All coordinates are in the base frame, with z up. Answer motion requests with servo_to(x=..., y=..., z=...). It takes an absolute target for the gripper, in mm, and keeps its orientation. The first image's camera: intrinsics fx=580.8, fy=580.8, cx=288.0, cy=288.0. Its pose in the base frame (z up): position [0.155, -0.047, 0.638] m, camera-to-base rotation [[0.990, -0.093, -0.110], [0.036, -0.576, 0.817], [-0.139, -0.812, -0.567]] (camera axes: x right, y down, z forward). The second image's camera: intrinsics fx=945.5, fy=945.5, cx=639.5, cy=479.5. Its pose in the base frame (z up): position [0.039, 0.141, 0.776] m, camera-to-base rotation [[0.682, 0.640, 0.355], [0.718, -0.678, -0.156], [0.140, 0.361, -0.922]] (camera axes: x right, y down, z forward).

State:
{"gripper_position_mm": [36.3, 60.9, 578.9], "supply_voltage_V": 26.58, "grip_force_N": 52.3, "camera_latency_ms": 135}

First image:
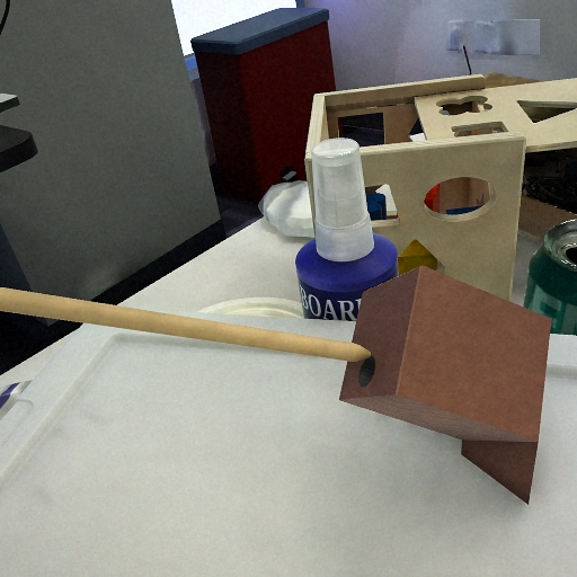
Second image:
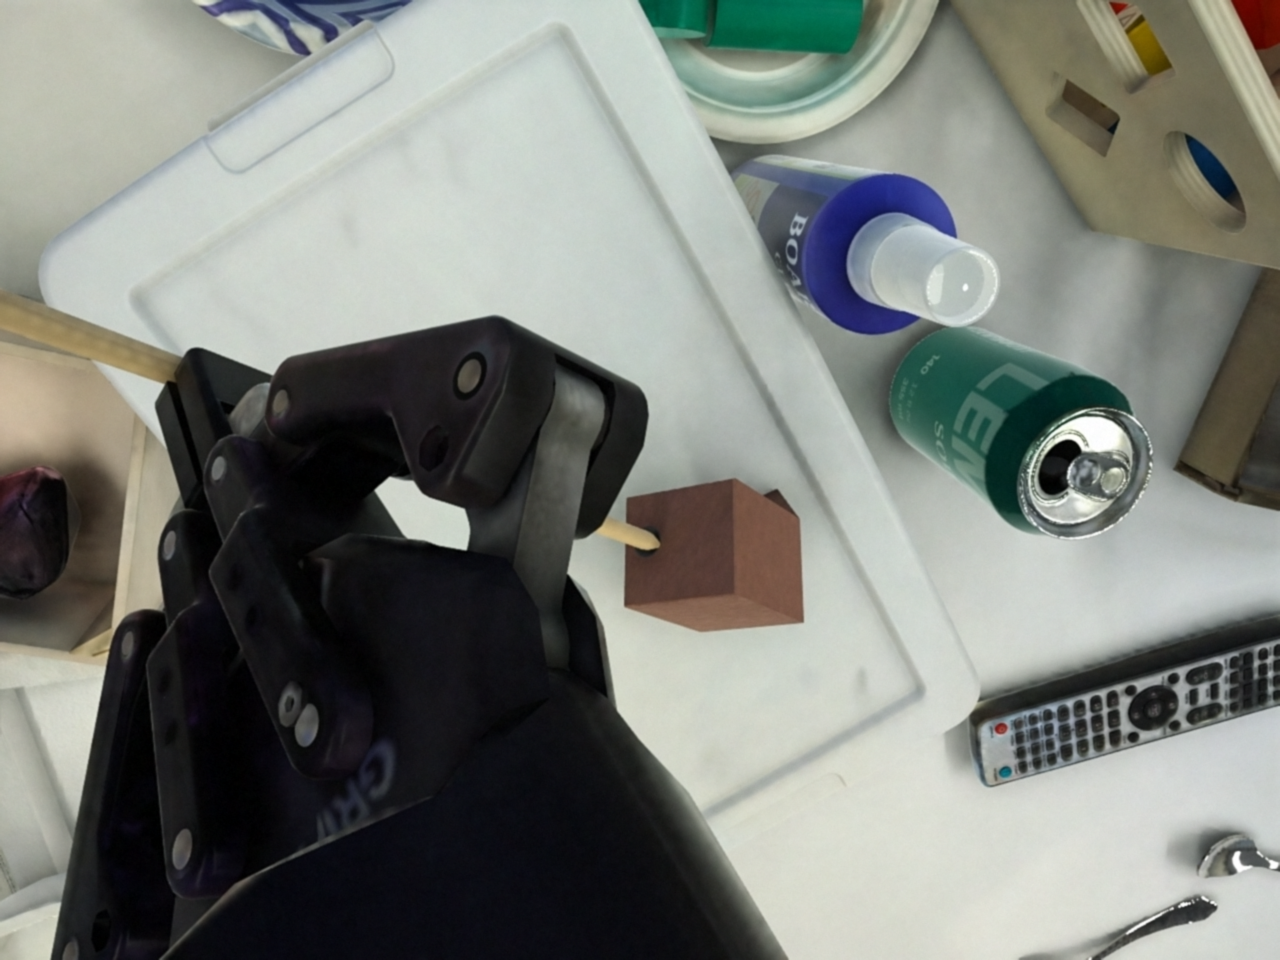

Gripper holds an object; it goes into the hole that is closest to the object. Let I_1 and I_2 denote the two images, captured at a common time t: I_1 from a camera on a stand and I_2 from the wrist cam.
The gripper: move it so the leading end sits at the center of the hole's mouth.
servo_to(x=35.1, y=58.5, z=574.4)
